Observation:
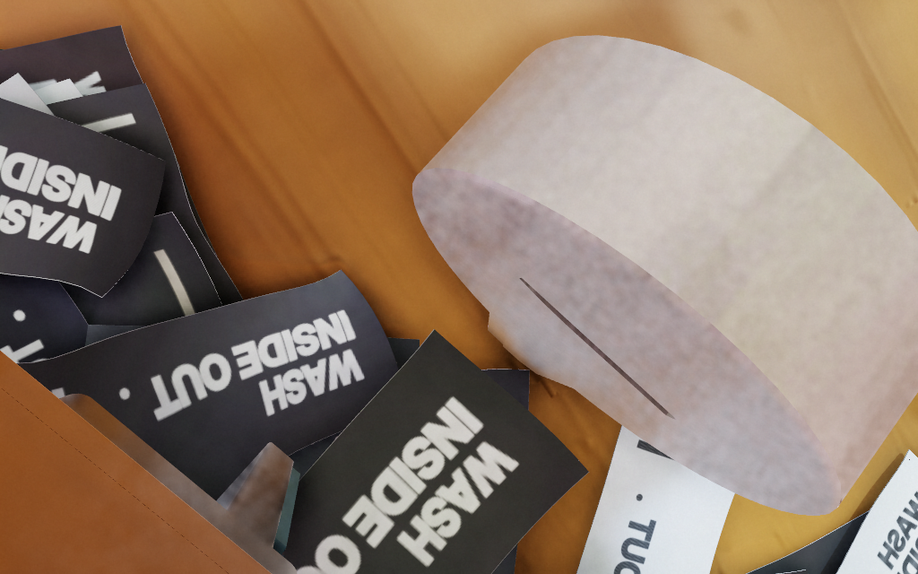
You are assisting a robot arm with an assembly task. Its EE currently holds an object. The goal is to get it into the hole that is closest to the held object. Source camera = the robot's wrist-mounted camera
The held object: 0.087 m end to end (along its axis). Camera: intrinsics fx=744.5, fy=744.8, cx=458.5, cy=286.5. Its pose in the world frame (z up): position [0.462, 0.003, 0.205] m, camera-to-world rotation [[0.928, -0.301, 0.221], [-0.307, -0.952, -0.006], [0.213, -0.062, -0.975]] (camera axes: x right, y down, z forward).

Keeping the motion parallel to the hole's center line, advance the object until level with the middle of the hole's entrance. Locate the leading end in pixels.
(571, 327)
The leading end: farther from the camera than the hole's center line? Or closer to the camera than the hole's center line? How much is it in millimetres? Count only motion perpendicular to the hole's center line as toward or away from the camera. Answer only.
closer, 1.0 mm
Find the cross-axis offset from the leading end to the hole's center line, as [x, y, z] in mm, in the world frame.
[3.2, -5.5, 0.9]
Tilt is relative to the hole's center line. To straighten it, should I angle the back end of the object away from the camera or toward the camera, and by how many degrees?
Toward the camera, 3.9 degrees
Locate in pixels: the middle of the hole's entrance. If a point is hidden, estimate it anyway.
(596, 349)
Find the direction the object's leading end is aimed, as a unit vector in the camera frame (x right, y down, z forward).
[0.66, -0.74, 0.12]
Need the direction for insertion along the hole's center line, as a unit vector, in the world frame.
[0.87, 0.50, 0.00]
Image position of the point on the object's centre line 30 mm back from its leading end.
(407, 520)
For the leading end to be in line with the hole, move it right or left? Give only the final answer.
right
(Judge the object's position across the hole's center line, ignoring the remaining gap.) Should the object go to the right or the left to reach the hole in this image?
The right
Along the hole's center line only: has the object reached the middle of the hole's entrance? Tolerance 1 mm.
no
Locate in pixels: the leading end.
(514, 397)
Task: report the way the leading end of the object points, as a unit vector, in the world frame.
[0.86, 0.50, 0.07]
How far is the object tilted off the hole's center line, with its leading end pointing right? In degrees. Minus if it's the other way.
1.3
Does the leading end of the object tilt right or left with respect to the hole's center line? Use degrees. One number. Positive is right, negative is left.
1.3
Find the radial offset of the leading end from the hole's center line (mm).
6.5 mm
